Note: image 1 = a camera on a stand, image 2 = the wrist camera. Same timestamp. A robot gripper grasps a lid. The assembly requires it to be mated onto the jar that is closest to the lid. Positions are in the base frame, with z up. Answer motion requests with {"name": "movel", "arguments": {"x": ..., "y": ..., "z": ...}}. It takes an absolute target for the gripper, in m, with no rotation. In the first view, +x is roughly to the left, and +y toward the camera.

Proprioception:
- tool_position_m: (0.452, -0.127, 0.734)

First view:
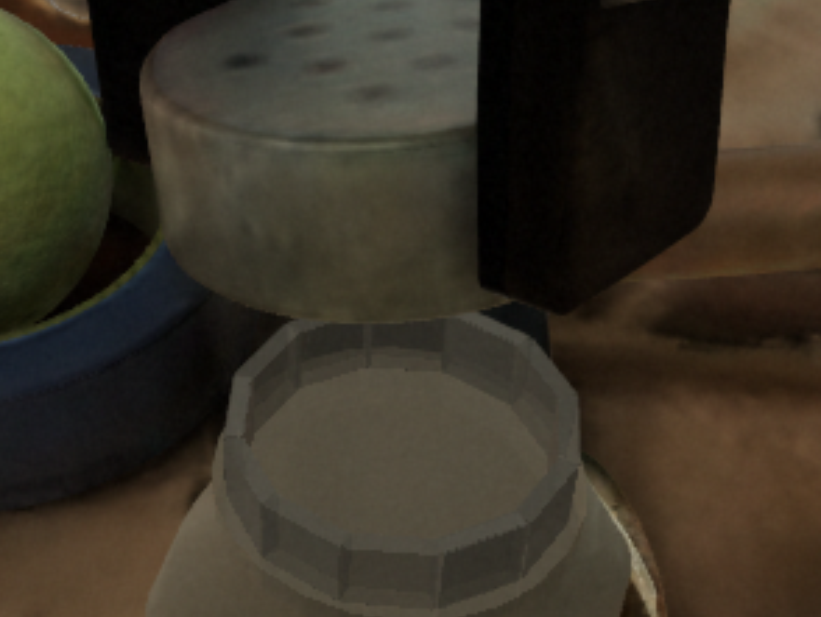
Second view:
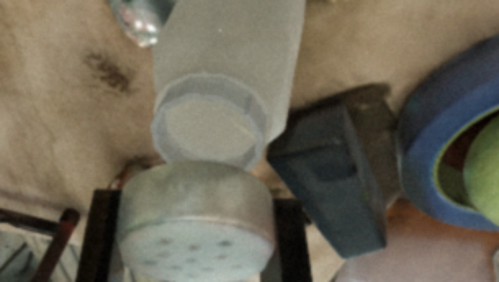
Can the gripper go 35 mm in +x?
{"name": "movel", "arguments": {"x": 0.487, "y": -0.127, "z": 0.734}}
